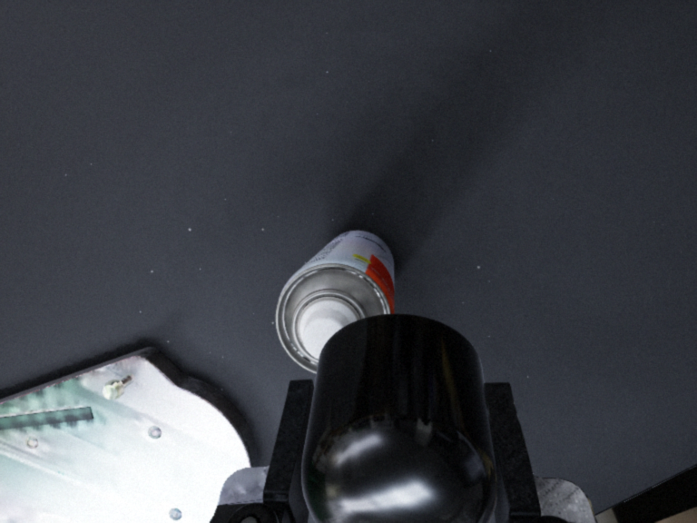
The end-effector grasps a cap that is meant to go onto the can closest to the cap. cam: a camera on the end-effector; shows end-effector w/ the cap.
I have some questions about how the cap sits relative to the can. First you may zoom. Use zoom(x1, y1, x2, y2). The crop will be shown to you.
zoom(220, 200, 530, 510)
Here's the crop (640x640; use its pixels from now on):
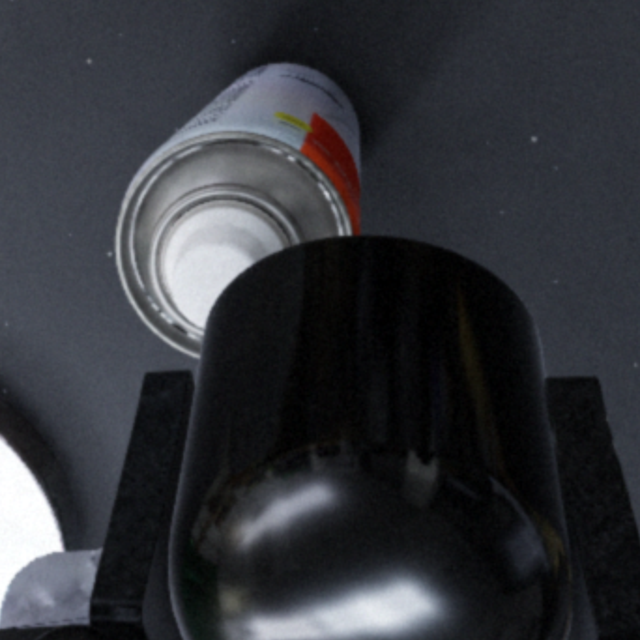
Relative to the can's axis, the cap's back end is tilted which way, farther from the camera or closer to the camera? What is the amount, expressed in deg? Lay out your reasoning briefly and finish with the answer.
If it were straight, the cap would be seen about 23° from end-on
It's seen about 49° from end-on
Its back end leans 49 - 23 = 26° farther from the camera, so its leading end points closer to the camera
Final answer: Farther, 26 deg
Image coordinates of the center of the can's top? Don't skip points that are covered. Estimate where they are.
(216, 288)
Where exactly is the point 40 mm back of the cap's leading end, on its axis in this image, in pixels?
(365, 609)
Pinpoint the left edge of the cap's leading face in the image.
(203, 332)
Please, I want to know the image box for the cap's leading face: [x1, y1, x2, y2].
[203, 234, 541, 461]
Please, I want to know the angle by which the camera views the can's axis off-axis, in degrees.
21 deg
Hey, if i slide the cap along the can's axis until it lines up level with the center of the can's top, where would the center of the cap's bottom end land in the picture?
(367, 309)
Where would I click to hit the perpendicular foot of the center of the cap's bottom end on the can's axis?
(196, 334)
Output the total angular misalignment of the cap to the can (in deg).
26 deg
